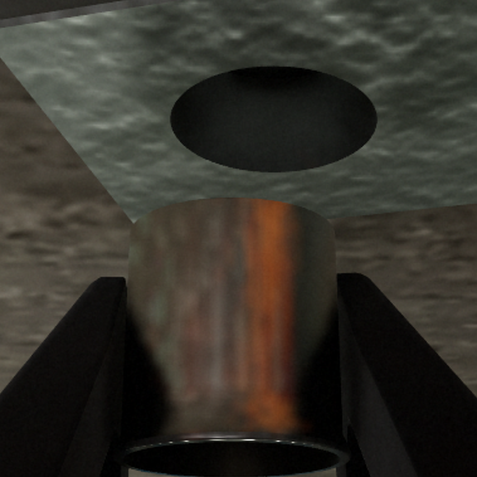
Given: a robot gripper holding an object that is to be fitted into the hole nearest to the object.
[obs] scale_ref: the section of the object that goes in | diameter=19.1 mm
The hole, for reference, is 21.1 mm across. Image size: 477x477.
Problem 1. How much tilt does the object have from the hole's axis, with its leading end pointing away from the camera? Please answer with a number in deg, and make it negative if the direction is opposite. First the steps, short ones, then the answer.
If it were straight, the object would be seen about 65° from end-on
It's seen about 70° from end-on
Its rear end leans 70 - 65 = 5° farther from the camera, so its leading end points closer to the camera
Final answer: -5

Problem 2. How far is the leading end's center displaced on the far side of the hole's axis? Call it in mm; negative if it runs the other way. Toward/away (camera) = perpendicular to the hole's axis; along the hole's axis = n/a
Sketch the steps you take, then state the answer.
Leading end at (232, 234), hole at (273, 123)
Gap along the axis ≈ 13.8 mm
Pushed straight in, it lands at (235, 108)
Its miss has a component of 14.6 px closer to the camera
Scale that way ≈ 5.12 px/mm
Offset = 14.6 / 5.12 = 2.9 mm
Final answer: -2.9

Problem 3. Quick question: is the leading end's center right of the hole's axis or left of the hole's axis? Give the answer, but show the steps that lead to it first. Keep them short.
Leading end at (232, 234), hole at (273, 123)
Gap along the axis ≈ 13.8 mm
Pushed straight in, it lands at (235, 108)
Its miss has a component of 38.5 px left
Scale that way ≈ 9.9 px/mm
Offset = 38.5 / 9.9 = 3.9 mm
Final answer: Left

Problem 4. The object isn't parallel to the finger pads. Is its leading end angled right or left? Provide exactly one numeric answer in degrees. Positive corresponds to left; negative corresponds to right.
-1

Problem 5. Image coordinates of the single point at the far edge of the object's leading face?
(233, 266)

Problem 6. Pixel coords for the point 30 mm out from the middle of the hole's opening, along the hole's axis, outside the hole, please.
(273, 416)

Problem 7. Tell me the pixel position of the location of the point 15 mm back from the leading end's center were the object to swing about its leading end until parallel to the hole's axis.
(229, 392)
